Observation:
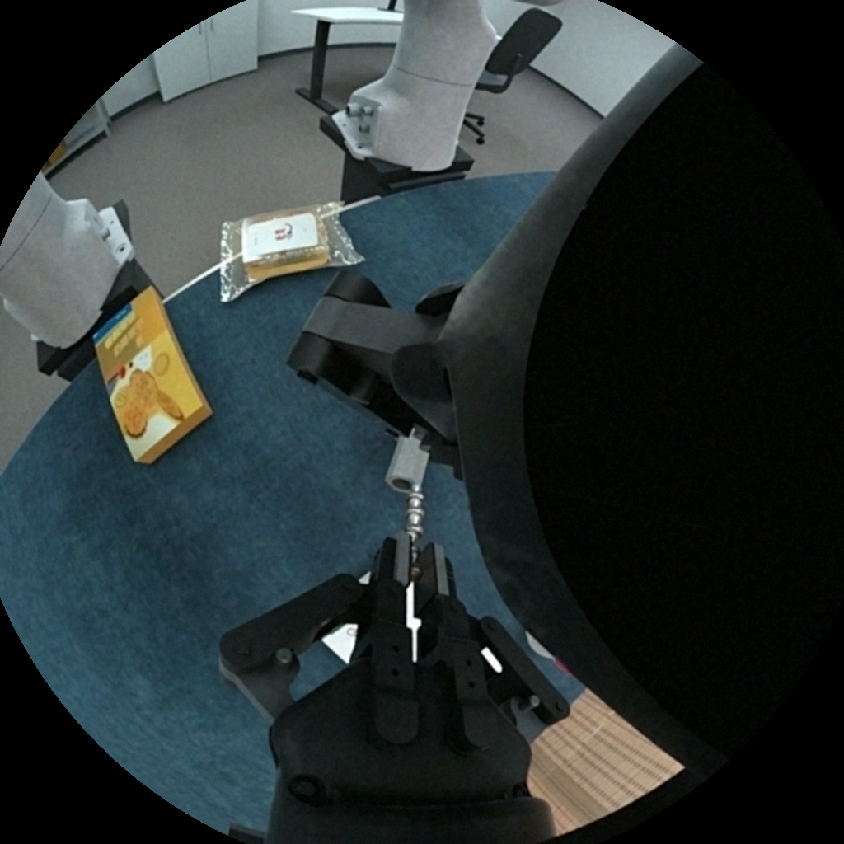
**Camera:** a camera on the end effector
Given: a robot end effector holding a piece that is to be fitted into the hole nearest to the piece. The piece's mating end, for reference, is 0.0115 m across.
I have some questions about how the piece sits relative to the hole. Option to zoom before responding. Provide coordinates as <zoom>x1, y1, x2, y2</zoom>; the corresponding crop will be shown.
<zoom>370, 460, 470, 560</zoom>
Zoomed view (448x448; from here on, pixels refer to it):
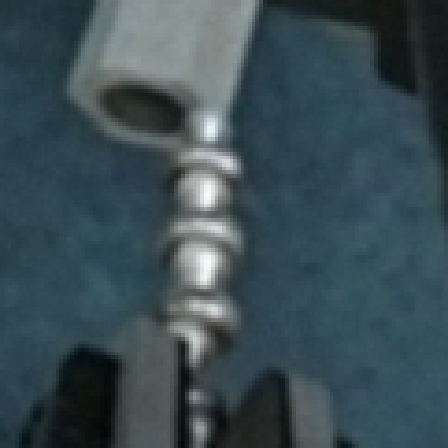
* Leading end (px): [206, 122]
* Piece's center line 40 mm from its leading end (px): [195, 295]
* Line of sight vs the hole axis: 60.9°
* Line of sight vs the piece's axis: 34.8°
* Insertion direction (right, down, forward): [0.22, -0.72, 0.66]
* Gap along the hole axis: 2.4 mm
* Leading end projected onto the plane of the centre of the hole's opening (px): [210, 109]

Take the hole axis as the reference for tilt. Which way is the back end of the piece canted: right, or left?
It's canted right.

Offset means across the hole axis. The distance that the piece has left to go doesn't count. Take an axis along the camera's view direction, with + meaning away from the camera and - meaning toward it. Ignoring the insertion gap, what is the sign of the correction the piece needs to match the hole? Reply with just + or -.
+

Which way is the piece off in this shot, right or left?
It's off to the right.

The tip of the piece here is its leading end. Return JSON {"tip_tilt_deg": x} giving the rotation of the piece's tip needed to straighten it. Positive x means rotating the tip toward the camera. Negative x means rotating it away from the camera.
{"tip_tilt_deg": 26.5}
